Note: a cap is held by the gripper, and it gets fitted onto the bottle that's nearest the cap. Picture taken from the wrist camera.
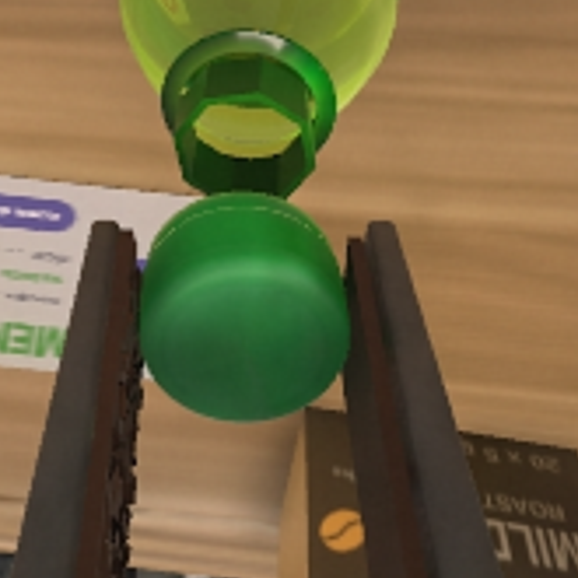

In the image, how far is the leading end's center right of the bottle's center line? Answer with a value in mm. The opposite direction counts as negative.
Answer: 1.0
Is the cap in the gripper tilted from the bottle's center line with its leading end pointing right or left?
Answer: Left
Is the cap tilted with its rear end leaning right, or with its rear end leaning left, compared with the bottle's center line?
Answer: Right
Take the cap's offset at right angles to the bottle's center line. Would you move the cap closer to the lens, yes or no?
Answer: Yes
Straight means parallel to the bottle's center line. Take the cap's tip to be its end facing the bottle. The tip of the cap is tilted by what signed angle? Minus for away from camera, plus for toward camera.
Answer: -5°
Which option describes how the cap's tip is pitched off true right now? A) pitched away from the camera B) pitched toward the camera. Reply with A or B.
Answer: A
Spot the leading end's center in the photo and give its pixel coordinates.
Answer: [240, 271]
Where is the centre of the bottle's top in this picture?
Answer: [243, 152]
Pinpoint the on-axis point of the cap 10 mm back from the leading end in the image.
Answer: [243, 319]
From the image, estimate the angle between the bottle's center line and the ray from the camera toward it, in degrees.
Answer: 38
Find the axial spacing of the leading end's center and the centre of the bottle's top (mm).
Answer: 18.0
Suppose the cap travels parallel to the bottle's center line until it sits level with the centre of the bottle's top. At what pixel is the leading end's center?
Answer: [246, 193]
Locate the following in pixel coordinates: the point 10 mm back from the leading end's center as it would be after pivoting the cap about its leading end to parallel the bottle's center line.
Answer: [236, 324]
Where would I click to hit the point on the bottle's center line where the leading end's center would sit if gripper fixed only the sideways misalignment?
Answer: [237, 227]
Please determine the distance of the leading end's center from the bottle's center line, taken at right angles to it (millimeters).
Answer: 8.6
